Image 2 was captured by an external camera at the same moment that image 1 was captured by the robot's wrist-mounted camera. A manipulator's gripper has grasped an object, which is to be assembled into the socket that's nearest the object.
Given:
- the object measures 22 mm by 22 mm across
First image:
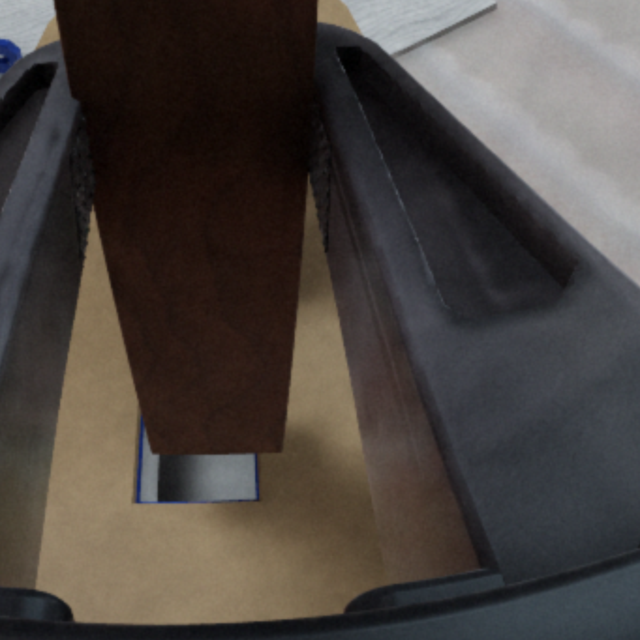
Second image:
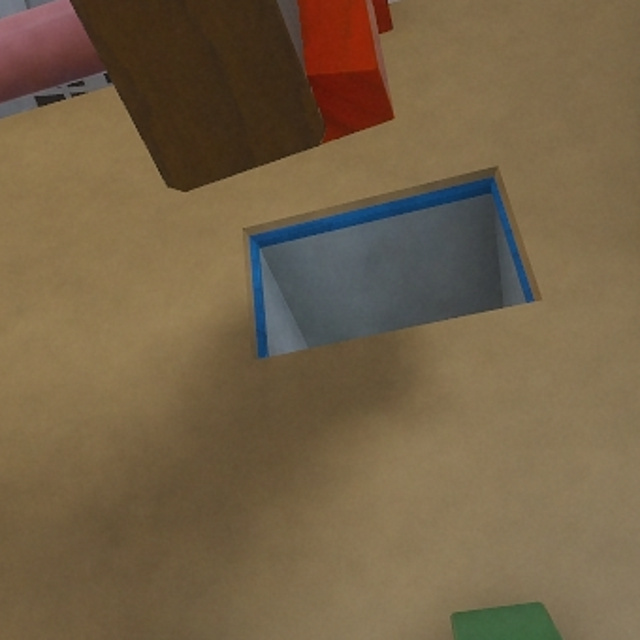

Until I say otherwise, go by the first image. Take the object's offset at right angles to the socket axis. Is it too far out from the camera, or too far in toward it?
Too far in toward the camera, 6.9 mm.

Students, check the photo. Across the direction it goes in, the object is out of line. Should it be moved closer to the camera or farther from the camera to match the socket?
Farther

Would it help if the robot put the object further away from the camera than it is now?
Yes

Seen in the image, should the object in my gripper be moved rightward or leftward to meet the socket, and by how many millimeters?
Leftward, 4.6 mm

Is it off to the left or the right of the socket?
right

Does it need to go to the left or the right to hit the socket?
left

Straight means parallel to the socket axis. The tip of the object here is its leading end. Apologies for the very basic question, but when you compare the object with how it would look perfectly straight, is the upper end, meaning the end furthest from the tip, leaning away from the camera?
No

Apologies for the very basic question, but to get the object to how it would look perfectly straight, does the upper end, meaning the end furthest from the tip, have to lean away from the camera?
Yes
